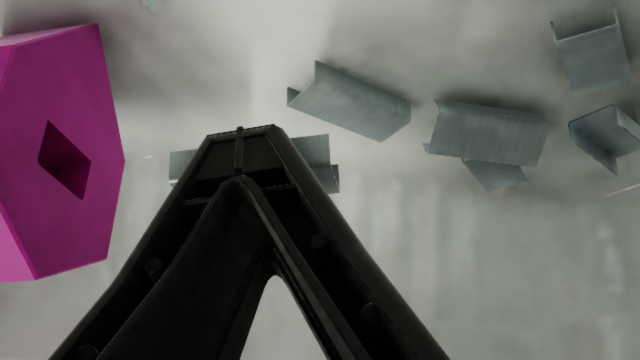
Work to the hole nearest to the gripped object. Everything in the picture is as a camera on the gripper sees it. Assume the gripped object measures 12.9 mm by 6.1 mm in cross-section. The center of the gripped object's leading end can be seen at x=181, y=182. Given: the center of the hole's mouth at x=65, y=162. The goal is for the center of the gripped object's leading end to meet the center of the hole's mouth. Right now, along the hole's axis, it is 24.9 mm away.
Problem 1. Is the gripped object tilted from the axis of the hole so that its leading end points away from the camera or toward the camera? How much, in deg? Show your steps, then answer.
If it were straight, the gripped object would be seen about 67° from end-on
It's seen about 71° from end-on
Its rear end leans 71 - 67 = 4° away from the camera, so its leading end points toward the camera
So: Toward, 4°

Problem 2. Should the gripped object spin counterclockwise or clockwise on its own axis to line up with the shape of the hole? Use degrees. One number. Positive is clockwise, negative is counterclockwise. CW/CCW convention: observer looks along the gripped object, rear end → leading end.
+5

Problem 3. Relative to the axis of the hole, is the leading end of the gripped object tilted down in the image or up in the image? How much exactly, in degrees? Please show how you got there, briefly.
Leading end at x=181, y=182
20 mm back along its center line: x=286, y=170
If it were straight, that would be at x=285, y=172
The difference has a component of 2.1 px up in the image
At about 5.5 px/mm, that's 2.1 / 5.5 = 0.4 mm
Its rear end leans asin(0.4 / 20) = 1° that way, so its leading end points down in the image
So: Down, 1°

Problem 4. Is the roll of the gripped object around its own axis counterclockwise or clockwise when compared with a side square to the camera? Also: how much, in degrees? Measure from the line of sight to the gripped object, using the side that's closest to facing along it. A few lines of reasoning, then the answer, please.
Across its leading end, its midline runs from x=181, y=197 to x=182, y=167
Square to the camera, that would run from x=183, y=198 to x=179, y=165
So it's rolled about 26° clockwise
So: Clockwise, 26°

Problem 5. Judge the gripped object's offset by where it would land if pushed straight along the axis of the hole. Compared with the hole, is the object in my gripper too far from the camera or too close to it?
It's too close to the camera.

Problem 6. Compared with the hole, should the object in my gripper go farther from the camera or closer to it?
It should go farther from the camera.

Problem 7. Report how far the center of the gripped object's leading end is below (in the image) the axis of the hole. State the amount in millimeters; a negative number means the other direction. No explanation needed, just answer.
+5.9

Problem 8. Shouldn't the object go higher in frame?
Yes
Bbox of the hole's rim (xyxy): [36, 119, 91, 201]
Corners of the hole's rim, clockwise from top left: x=47, y=119, x=91, y=161, x=82, y=201, x=36, y=162
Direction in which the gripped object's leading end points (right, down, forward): [-0.99, 0.11, 0.12]
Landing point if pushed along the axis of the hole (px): x=62, y=192
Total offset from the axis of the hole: 6.4 mm
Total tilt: 5°
